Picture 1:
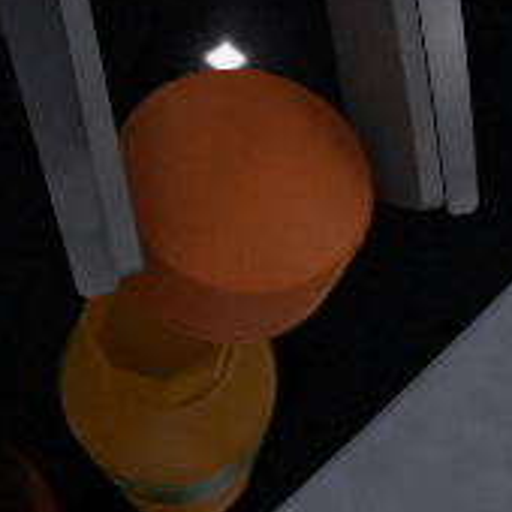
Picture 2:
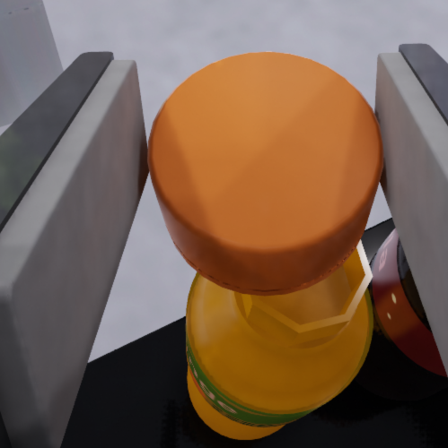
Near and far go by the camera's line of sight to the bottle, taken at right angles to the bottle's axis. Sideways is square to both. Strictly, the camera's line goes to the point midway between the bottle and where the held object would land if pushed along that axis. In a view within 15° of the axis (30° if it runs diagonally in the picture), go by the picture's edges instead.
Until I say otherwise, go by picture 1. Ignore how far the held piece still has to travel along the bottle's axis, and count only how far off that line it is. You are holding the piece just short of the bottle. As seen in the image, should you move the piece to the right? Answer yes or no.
No

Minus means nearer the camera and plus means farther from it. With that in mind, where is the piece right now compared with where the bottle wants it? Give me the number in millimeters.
+0.6 mm

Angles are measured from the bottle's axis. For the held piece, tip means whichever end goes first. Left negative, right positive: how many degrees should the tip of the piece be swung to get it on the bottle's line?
7°

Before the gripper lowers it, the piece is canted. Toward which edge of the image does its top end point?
Right
